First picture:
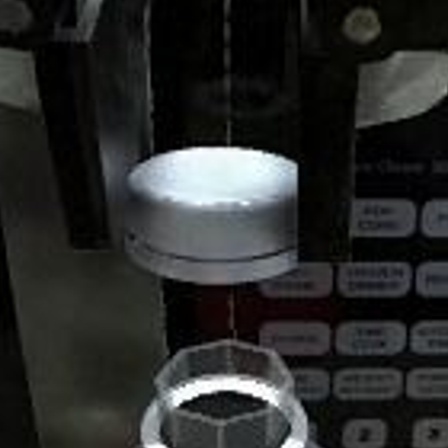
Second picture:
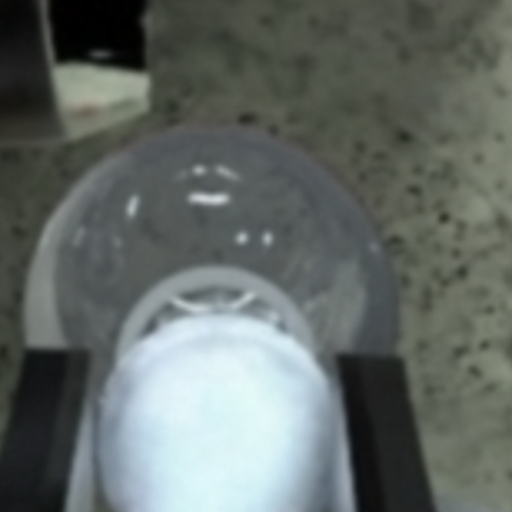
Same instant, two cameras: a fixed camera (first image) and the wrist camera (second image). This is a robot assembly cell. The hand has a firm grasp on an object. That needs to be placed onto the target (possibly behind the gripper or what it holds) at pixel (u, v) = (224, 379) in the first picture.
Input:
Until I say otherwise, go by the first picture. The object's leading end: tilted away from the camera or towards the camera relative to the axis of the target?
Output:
towards
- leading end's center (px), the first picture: (218, 246)
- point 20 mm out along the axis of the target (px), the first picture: (220, 277)
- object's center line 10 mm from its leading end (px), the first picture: (217, 183)
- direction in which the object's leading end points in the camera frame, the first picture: [-0.05, 0.92, 0.40]
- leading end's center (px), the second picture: (217, 435)
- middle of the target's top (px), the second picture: (218, 383)
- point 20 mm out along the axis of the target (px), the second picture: (218, 421)
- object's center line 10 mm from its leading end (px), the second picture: (217, 447)
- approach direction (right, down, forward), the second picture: [-0.04, -0.32, 0.95]
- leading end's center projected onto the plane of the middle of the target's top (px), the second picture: (216, 385)
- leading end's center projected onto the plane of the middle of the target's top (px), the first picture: (223, 380)
